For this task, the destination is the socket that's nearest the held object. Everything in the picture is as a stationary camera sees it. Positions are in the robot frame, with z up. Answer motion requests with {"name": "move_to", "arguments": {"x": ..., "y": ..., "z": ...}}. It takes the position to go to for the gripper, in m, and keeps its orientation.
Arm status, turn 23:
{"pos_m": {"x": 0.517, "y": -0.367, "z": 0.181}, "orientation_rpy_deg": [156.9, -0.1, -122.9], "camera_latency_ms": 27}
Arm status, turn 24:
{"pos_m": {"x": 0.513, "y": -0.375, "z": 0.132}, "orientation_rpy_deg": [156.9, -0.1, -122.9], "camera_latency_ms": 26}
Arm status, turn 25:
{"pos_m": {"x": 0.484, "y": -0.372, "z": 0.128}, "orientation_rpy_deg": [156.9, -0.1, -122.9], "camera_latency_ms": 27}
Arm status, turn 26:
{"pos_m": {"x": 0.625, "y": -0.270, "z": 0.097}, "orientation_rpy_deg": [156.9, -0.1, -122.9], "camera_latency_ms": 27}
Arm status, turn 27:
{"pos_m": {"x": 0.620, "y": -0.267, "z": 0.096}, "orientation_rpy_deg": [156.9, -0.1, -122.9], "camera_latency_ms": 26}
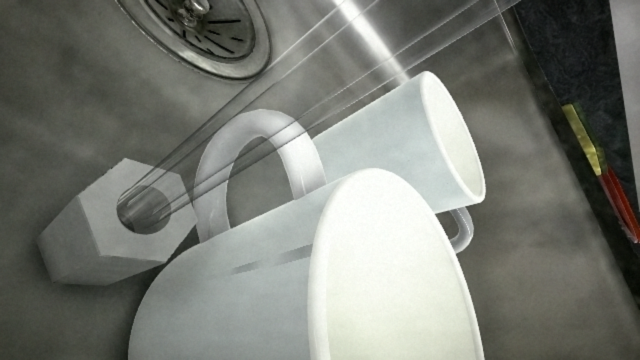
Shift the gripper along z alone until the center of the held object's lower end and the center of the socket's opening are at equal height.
{"name": "move_to", "arguments": {"x": 0.620, "y": -0.267, "z": 0.094}}
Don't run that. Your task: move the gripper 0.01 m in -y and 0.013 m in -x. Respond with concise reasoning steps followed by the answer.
Now at {"x": 0.620, "y": -0.267, "z": 0.096}
Move by {"x": -0.013, "y": -0.010, "z": 0.000}
x: 0.620 - 0.013 = 0.607
y: -0.267 - 0.010 = -0.277
z: 0.096 + 0.000 = 0.096
Answer: {"name": "move_to", "arguments": {"x": 0.607, "y": -0.277, "z": 0.096}}
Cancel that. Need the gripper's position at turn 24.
{"x": 0.513, "y": -0.375, "z": 0.132}
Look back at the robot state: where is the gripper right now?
{"x": 0.620, "y": -0.267, "z": 0.096}
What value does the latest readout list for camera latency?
26 ms
